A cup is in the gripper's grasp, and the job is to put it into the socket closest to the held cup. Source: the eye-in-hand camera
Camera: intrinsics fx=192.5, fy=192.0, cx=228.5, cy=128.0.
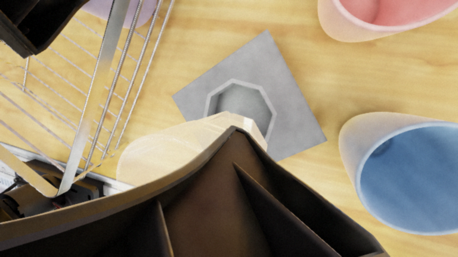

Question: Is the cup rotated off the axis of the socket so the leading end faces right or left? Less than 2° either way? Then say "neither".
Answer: right
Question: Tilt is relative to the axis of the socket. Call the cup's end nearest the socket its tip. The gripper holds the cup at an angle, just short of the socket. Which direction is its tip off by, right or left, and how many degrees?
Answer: Right, 5 degrees
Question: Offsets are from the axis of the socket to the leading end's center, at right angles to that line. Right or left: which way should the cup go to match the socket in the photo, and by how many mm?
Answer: Left, 3.4 mm
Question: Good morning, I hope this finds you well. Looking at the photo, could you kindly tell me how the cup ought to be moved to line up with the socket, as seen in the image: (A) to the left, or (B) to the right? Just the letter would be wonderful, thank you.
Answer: A
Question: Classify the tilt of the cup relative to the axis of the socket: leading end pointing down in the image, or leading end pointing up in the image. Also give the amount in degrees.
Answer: up, 4°
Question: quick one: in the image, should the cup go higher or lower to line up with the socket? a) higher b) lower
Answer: a
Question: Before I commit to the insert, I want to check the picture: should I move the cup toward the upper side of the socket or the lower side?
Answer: Move it toward the upper side in the picture.
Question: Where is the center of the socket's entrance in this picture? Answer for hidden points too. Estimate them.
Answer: x=237, y=117
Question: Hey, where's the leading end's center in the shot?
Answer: x=232, y=145
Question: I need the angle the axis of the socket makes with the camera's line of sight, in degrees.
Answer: 18°
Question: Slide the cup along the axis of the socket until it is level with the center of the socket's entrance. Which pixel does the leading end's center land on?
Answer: x=240, y=135
